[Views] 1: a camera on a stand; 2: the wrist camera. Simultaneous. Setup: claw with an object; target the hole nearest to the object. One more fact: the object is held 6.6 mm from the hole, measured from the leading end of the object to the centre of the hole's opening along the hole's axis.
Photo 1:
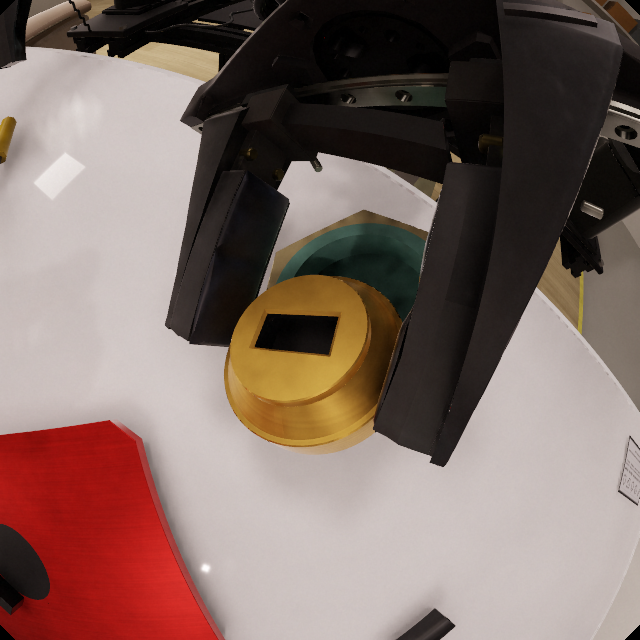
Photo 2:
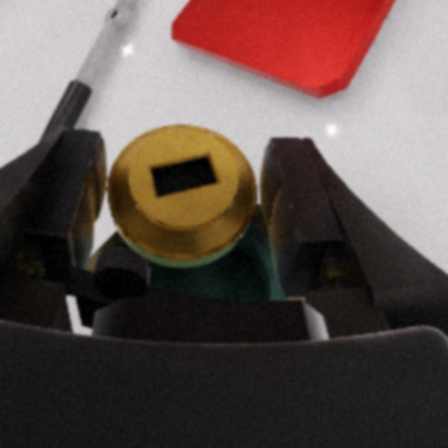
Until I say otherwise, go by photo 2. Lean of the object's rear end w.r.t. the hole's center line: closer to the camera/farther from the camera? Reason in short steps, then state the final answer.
If it were straight, the object would be seen about 28° from end-on
It's seen about 23° from end-on
Its rear end leans 28 - 23 = 5° closer to the camera, so its leading end points farther from the camera
Answer: closer

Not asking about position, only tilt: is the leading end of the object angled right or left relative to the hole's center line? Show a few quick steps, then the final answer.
Leading end at [181, 199]
10 mm back along its center line: [182, 185]
If it were straight, that would be at [179, 183]
The difference has a component of 3.1 px right
At about 3.55 px/mm, that's 3.1 / 3.55 = 0.9 mm
Its rear end leans asin(0.9 / 10) = 5° that way, so its leading end points left
Answer: left

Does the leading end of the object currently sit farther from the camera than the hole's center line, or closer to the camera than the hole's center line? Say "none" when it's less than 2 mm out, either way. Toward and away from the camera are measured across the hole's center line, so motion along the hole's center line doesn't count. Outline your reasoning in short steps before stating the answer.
Photo 2: leading end at [181, 199], hole at [192, 289]
Photo 1: leading end at [319, 367], hole at [358, 290]
Let g be the gap along the axis, d the offset away from photo 2's camera, and s the offset to the right in photo 2
s ≈ 0.5 mm
In photo 2 it looks 27.7 mm out along the axis: 0.28 g + 0.96 d - 0.01 s = 27.7
In photo 1 it looks -15.5 mm out along the axis: 0.56 g - 0.72 d + 0.42 s = -15.5
Solving: g = 6.6 mm, d = 26.9 mm
Answer: farther
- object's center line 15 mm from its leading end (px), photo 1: [297, 335]
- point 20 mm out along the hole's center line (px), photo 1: [346, 245]
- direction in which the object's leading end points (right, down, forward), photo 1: [0.30, 0.55, 0.78]
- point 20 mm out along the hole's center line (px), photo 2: [189, 268]
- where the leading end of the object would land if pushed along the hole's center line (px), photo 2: [182, 209]
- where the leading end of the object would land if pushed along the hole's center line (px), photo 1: [325, 375]
